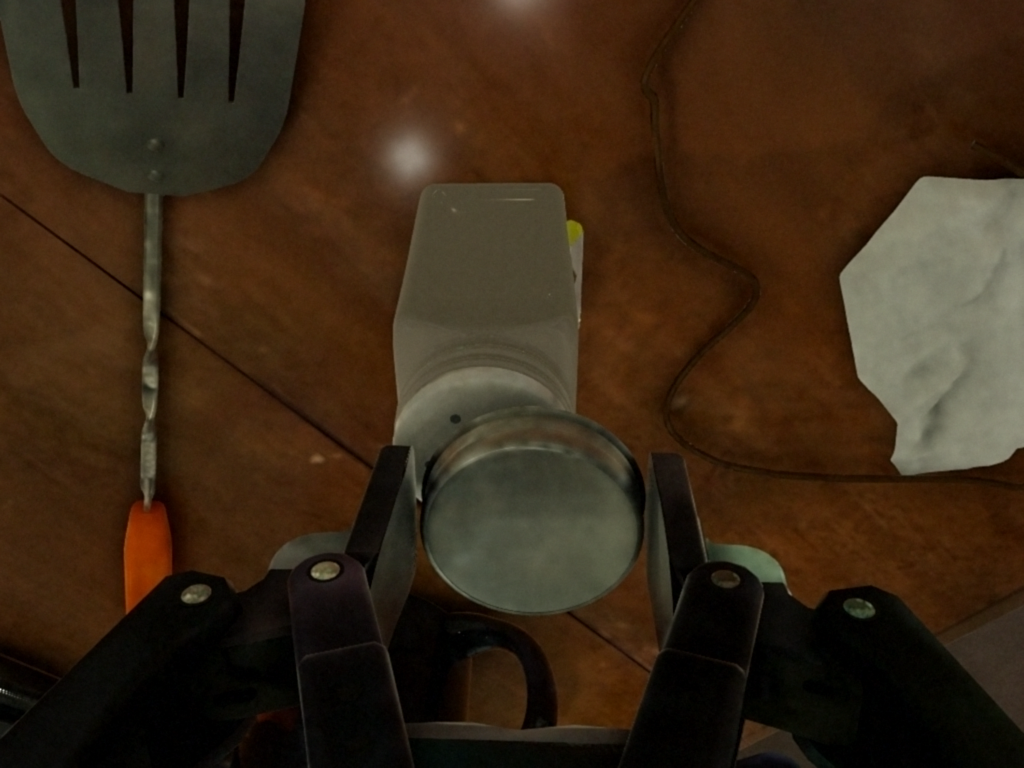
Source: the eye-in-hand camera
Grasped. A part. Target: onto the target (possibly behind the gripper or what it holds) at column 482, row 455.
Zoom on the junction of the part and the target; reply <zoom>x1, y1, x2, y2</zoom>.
<zoom>280, 250, 770, 740</zoom>
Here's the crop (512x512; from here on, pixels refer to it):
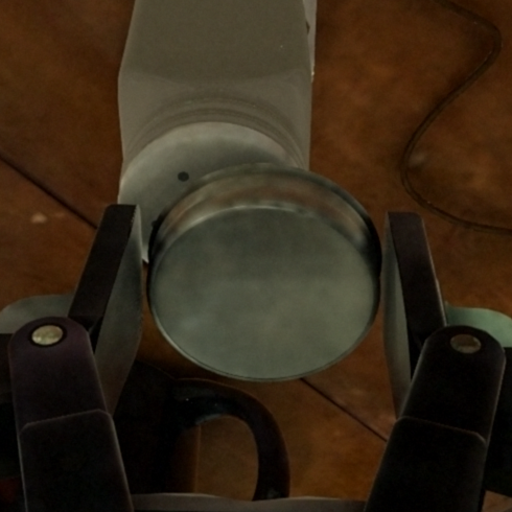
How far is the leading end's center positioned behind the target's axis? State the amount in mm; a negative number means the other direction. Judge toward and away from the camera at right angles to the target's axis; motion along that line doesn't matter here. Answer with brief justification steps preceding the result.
Leading end at (264, 259), target at (212, 215)
Gap along the axis ≈ 15.2 mm
Pushed straight on, it lands at (264, 210)
Its miss has a component of 5.8 px toward the viewer
Scale that way ≈ 3.87 px/mm
Offset = 5.8 / 3.87 = 1.5 mm
Answer: -1.5
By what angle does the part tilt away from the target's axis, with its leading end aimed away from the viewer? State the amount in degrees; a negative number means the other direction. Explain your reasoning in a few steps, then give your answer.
If it were straight, the part would be seen about 41° from end-on
It's seen about 38° from end-on
Its rear end leans 41 - 38 = 3° toward the viewer, so its leading end points away from the viewer
Answer: 3
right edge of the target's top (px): (307, 217)
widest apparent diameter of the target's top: 191 px
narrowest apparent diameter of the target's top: 150 px
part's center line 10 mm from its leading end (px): (263, 294)
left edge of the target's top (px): (116, 212)
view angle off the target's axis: 38°
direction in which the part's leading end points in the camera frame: [0.04, -0.52, 0.85]
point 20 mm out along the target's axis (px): (207, 281)
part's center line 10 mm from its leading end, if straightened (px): (264, 295)
